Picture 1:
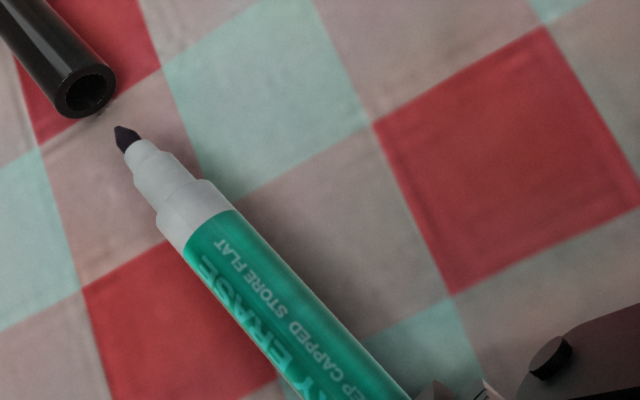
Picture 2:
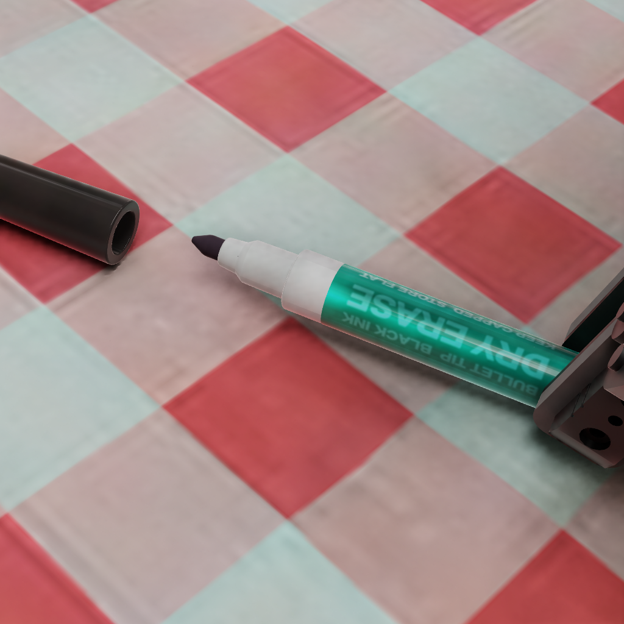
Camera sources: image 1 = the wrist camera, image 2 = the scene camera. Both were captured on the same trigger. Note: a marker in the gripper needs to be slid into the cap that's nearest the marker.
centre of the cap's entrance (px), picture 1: (87, 92)
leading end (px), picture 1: (116, 127)
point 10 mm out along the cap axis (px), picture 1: (108, 118)
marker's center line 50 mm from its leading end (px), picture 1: (253, 283)
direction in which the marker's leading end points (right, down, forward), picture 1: [-0.65, -0.66, 0.38]
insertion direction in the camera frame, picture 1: [-0.64, -0.66, 0.39]
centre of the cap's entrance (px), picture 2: (123, 233)
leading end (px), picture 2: (192, 239)
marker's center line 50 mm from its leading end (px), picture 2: (389, 315)
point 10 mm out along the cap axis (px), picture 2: (160, 247)
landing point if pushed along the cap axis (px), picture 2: (126, 213)
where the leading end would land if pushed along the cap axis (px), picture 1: (76, 81)

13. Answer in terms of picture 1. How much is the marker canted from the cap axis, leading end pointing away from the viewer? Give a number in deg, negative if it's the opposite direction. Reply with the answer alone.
-1

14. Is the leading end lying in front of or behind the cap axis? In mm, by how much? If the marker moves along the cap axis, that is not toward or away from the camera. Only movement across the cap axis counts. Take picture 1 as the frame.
in front, 5.4 mm

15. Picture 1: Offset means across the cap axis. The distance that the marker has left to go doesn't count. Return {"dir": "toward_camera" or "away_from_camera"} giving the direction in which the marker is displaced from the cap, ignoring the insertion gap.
{"dir": "toward_camera"}
